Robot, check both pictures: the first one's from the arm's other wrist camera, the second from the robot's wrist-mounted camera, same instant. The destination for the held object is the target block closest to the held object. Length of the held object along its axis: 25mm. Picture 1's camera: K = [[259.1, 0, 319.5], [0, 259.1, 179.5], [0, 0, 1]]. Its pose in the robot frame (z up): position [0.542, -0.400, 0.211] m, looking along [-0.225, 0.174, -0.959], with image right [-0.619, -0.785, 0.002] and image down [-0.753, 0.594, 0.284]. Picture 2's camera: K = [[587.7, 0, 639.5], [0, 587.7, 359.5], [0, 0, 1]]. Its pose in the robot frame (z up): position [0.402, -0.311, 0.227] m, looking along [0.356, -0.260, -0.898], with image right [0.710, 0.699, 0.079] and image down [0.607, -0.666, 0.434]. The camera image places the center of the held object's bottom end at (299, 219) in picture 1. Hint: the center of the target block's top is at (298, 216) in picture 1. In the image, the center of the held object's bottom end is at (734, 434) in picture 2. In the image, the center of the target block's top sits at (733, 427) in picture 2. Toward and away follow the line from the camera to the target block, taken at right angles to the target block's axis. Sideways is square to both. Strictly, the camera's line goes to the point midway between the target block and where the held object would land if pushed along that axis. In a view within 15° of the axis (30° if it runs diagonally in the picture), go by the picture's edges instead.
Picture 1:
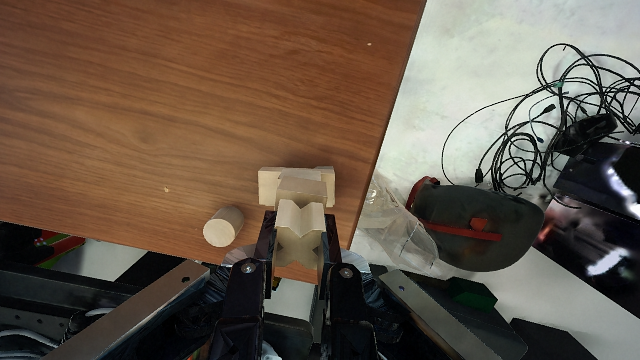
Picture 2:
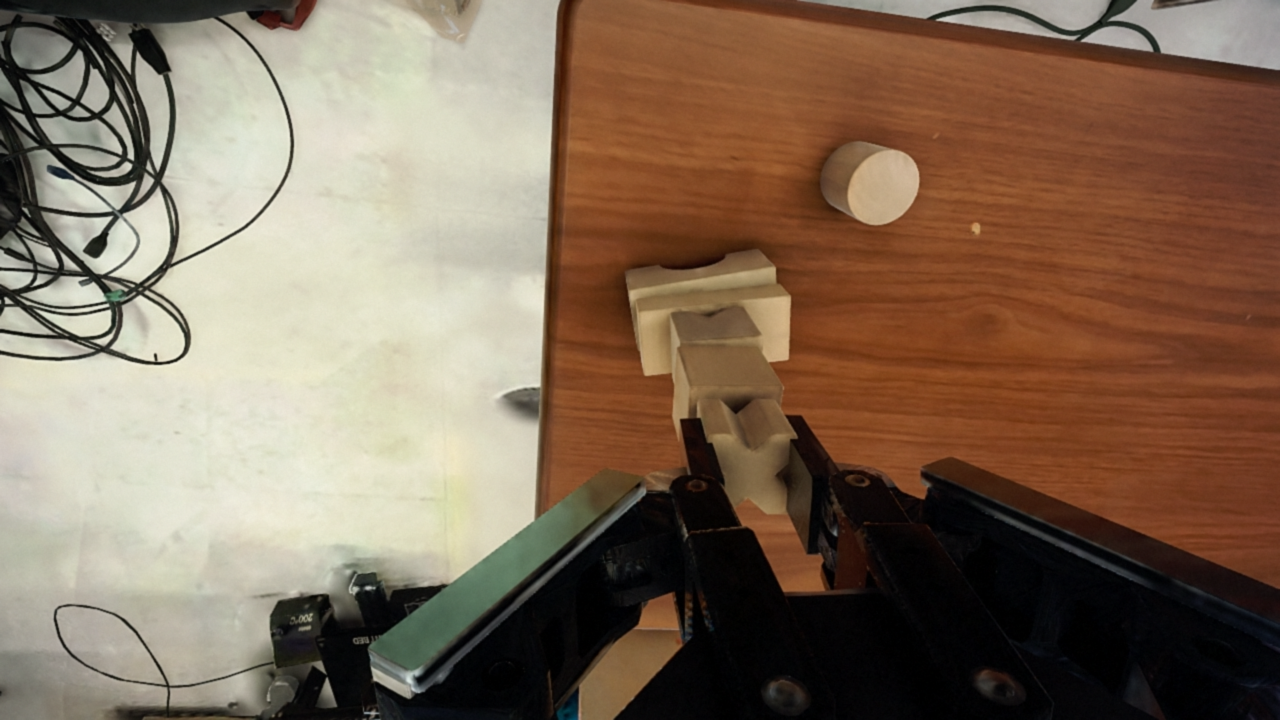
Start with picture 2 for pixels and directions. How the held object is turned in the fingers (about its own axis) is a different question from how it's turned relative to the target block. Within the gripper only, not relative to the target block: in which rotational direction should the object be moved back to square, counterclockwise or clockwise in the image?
Counterclockwise
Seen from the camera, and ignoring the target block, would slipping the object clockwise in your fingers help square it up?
No
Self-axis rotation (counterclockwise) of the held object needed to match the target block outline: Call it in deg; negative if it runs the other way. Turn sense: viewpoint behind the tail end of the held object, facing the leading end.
-1.0
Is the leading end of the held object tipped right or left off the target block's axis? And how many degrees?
Right, 0.4°
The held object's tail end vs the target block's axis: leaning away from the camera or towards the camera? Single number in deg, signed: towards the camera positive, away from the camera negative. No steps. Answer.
8.9
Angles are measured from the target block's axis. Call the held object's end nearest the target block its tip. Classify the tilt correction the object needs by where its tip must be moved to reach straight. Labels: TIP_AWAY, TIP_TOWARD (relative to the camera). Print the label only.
TIP_TOWARD
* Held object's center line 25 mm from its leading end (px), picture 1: (297, 249)
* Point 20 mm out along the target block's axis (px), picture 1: (295, 233)
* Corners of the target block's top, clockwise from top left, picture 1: (276, 188), (328, 196), (320, 242), (270, 234)
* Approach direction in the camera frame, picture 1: [0.00, -0.28, 0.96]
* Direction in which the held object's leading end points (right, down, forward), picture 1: [-0.05, -0.42, 0.91]
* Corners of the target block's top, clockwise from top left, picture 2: (689, 386), (785, 386), (772, 464), (683, 466)
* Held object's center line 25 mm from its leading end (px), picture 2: (750, 475)
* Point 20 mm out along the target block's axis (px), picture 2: (748, 465)
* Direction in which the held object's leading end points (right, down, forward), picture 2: [-0.01, -0.30, 0.95]
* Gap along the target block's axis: 4.2 mm
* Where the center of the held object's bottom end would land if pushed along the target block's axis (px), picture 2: (731, 427)
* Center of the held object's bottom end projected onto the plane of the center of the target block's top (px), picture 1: (299, 216)
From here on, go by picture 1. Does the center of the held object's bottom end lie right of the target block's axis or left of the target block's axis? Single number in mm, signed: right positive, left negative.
0.5
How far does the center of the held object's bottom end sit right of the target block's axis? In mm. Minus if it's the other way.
0.5
